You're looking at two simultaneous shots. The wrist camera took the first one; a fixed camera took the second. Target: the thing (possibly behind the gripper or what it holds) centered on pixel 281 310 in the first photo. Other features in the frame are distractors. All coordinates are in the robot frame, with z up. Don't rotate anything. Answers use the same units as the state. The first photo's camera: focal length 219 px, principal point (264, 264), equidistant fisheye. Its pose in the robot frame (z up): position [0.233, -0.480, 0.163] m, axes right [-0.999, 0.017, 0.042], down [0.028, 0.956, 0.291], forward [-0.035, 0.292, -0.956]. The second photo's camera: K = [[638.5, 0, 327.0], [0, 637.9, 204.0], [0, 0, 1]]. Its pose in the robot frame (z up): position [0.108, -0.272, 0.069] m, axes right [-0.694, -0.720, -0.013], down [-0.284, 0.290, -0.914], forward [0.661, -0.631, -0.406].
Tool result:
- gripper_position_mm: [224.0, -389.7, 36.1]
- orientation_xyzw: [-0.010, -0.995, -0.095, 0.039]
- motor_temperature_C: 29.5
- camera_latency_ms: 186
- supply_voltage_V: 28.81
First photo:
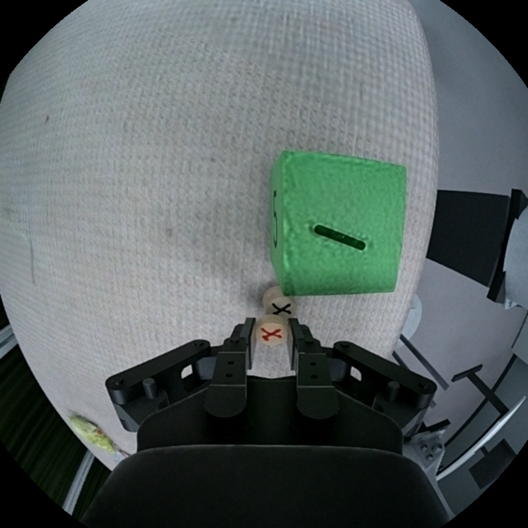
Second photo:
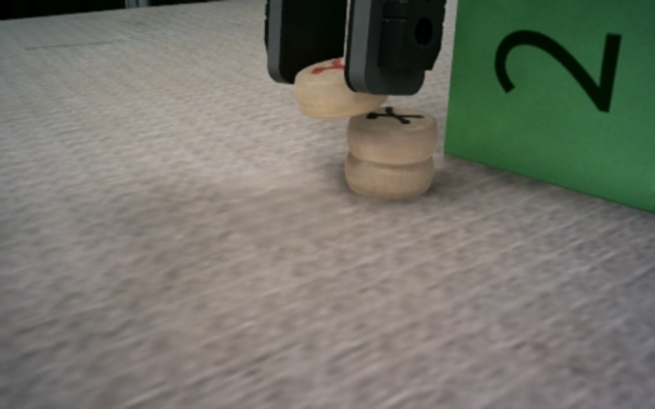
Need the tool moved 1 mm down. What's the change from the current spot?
[0.0, 0.0, -1.0]
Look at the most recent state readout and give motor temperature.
29.5 C
